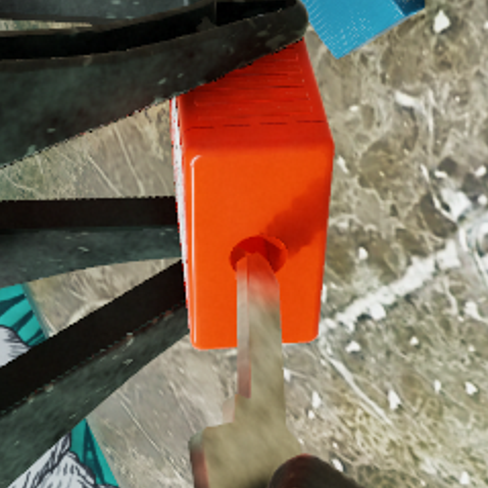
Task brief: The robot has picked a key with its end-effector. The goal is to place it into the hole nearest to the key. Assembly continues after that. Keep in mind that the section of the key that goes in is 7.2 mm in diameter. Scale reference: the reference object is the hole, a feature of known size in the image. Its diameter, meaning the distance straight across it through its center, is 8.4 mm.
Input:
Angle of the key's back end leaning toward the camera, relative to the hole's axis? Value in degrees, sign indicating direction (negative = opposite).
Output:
1.8

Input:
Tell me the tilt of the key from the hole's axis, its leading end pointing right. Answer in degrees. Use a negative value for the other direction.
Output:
5.6

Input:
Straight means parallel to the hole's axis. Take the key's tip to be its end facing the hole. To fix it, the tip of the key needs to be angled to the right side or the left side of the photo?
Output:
It needs to be angled to the left side.

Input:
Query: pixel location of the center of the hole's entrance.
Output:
(258, 257)

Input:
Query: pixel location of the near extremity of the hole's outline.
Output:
(254, 235)

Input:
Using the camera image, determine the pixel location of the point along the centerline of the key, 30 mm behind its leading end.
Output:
(262, 424)

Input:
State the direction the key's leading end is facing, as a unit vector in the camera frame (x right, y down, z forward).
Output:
[-0.01, -0.68, 0.73]

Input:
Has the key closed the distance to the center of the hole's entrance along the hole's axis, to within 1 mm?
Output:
yes

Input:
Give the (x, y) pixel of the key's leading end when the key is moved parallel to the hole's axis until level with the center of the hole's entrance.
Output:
(257, 256)

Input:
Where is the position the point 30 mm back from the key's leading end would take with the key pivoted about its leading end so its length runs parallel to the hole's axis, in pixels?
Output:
(287, 426)
